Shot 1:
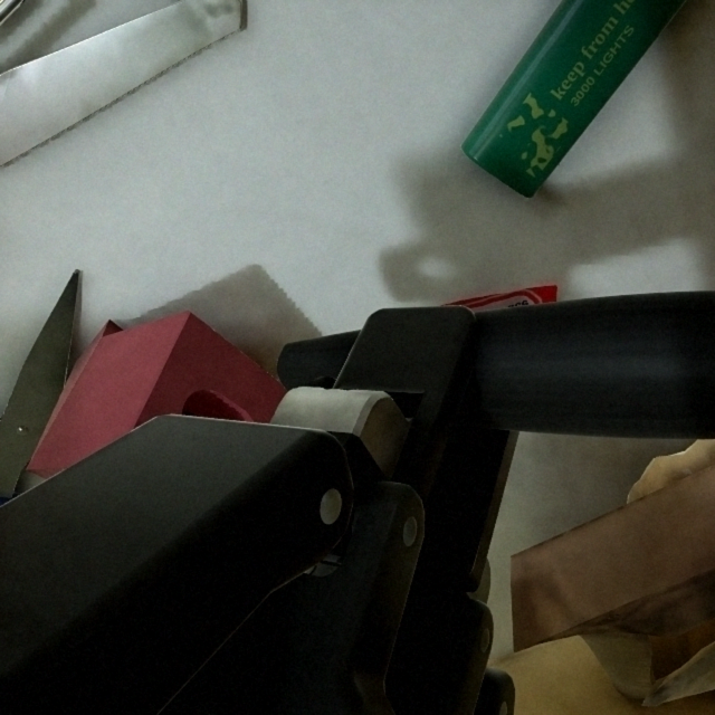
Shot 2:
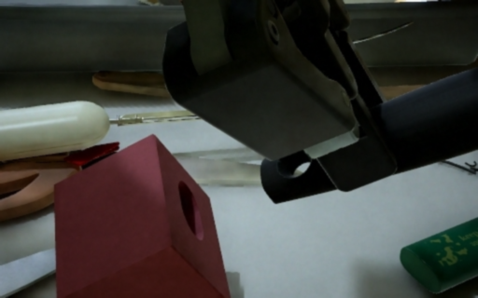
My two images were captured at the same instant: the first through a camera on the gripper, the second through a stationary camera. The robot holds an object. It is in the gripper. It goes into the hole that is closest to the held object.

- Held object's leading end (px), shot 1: x=295, y=375
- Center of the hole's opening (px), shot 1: x=222, y=428
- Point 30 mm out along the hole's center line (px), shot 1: x=305, y=419
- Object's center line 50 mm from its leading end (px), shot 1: x=504, y=371
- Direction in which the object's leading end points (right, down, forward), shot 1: [-0.85, 0.03, 0.53]
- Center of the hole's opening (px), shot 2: x=190, y=209
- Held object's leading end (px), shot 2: x=265, y=181
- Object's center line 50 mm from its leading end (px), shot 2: x=395, y=135
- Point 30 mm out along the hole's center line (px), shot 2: x=264, y=173
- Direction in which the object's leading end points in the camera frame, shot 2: [-0.89, 0.33, 0.33]
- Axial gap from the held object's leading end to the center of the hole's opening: 27.3 mm
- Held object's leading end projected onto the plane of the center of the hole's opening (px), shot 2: x=201, y=213
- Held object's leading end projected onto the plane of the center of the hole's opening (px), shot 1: x=221, y=388
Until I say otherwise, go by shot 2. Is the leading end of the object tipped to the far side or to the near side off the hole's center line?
Far side
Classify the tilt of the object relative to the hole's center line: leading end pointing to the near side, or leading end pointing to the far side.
Far side
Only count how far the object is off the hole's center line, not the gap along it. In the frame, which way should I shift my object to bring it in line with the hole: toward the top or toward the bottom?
top
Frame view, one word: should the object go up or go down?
up
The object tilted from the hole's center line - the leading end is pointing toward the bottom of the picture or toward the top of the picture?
Up
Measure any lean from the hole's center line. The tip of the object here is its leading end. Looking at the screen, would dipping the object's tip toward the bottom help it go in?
Yes
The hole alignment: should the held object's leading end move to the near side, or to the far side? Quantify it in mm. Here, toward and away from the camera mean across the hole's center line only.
Near side, 9.9 mm
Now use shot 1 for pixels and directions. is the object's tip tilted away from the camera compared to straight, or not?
no
